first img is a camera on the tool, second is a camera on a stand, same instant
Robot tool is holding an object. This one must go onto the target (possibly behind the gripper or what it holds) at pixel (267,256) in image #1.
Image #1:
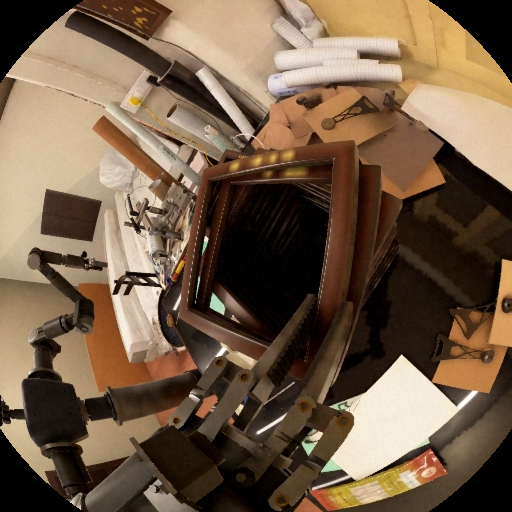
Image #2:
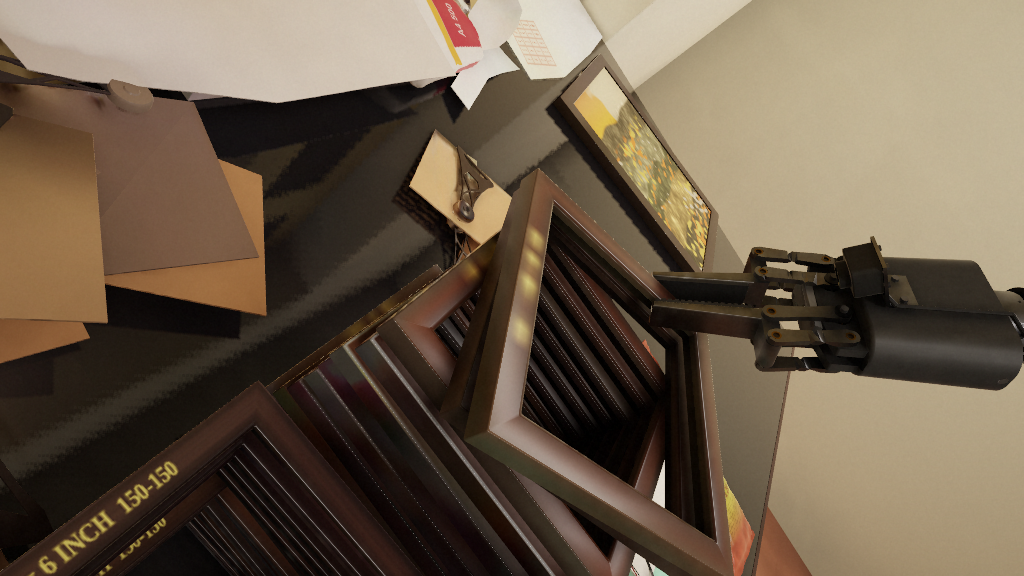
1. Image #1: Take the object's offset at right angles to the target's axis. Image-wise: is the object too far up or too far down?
Too far up

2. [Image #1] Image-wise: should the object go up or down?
Down

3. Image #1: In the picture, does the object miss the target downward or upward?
It misses upward in the picture.

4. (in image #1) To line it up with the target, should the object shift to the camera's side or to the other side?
the camera's side

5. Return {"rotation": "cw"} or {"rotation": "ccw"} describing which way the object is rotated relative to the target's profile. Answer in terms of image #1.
{"rotation": "ccw"}

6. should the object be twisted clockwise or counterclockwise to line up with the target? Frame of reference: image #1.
clockwise
